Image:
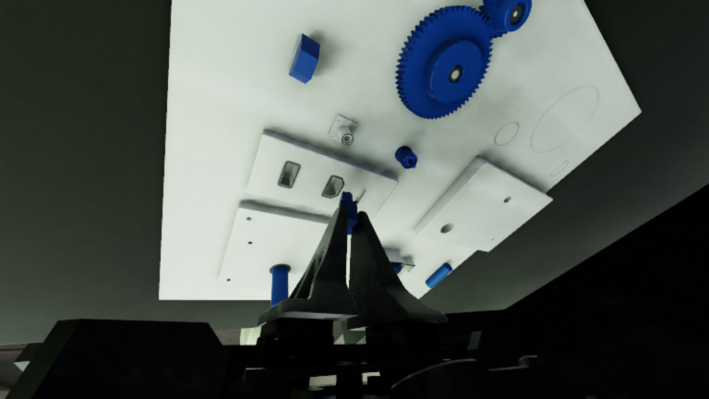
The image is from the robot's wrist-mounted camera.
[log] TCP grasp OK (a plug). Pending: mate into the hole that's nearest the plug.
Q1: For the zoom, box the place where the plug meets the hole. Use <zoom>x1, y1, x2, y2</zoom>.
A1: <zoom>290, 140, 390, 240</zoom>
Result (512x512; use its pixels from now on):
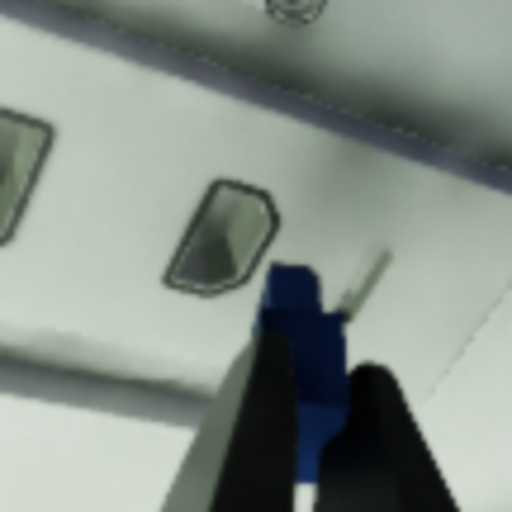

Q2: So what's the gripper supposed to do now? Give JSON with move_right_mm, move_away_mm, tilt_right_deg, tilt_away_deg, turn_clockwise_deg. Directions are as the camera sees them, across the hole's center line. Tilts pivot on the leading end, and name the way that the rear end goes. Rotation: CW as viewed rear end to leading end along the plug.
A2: {"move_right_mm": -6.5, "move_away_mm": -3.2, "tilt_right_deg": 12, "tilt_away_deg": -9, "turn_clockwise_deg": 0}

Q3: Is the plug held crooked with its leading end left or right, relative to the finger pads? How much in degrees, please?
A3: Unclear from this view: probably between 10° left and 18° right. A closer look or another angle would help.

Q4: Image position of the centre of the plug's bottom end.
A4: (286, 299)

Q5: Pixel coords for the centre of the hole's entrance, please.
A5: (224, 241)

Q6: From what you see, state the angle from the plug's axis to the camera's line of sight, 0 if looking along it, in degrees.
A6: 51°

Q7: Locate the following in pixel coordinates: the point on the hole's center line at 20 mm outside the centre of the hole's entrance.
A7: (247, 322)

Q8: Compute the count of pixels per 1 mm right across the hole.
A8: 6.2

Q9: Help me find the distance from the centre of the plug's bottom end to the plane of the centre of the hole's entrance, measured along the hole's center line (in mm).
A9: 14.0 mm

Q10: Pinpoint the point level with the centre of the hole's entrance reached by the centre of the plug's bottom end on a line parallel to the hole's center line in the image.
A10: (268, 245)

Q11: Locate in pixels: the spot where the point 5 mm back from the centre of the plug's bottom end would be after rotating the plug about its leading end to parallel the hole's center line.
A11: (292, 320)
